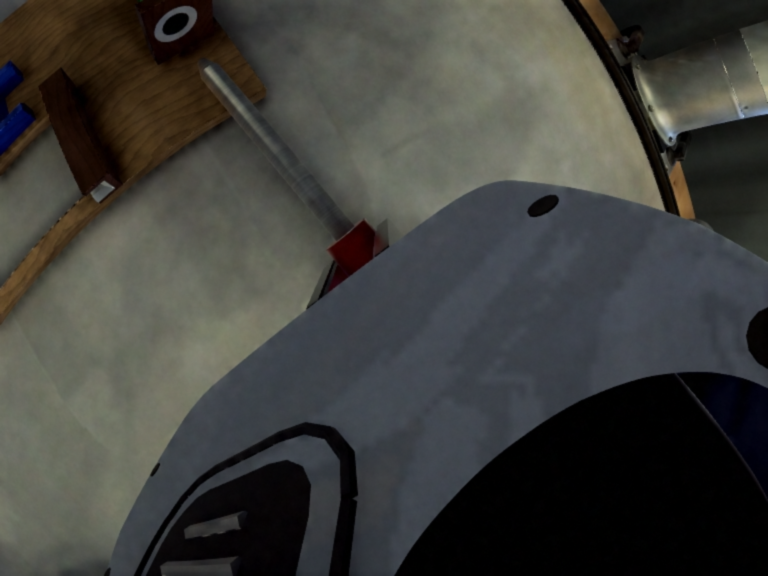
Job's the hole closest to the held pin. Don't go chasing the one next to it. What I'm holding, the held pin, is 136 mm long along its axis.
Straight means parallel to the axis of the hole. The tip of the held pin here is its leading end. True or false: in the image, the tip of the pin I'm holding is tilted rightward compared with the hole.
False
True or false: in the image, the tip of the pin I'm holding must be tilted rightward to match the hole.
True
